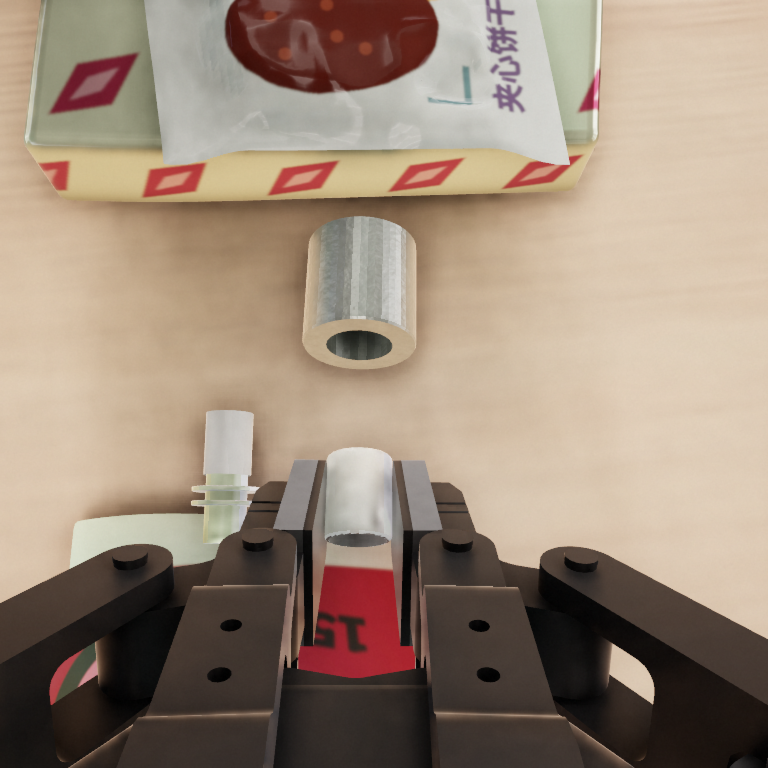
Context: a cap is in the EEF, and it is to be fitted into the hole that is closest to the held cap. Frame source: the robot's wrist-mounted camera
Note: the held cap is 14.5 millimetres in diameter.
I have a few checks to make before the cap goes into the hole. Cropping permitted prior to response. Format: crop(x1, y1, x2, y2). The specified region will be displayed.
crop(250, 250, 580, 580)
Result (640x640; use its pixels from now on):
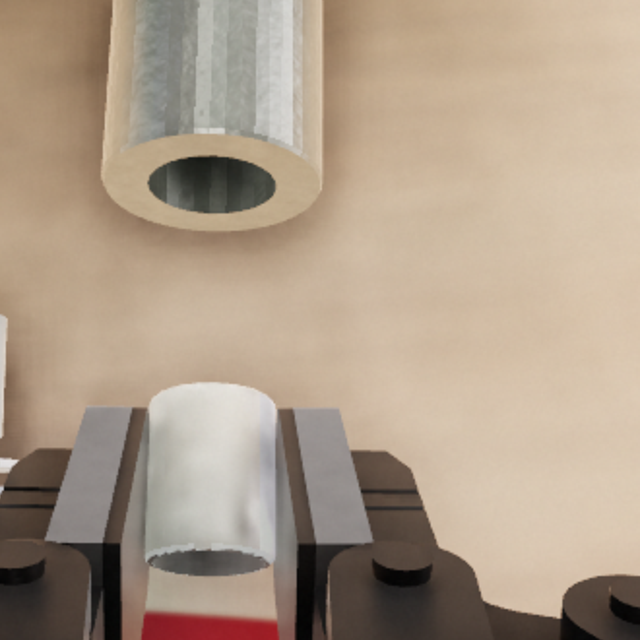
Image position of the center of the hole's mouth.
(212, 185)
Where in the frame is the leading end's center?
(212, 401)
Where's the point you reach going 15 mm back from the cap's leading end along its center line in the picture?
(209, 530)
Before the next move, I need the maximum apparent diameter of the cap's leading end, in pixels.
128 px
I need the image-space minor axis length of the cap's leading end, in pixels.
42 px
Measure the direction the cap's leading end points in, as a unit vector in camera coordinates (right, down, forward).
[0.01, -0.91, 0.42]
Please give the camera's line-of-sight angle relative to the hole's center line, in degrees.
63°
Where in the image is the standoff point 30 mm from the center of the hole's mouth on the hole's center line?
(204, 425)
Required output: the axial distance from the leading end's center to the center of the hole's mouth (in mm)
26.6 mm
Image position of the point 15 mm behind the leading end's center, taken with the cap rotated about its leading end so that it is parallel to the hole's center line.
(208, 531)
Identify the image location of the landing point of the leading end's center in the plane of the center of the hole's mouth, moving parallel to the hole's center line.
(218, 193)
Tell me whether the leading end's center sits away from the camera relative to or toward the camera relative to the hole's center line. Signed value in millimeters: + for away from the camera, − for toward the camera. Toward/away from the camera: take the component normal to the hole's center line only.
+1.9
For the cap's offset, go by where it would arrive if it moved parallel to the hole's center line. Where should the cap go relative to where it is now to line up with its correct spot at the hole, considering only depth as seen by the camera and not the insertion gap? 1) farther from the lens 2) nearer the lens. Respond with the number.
2
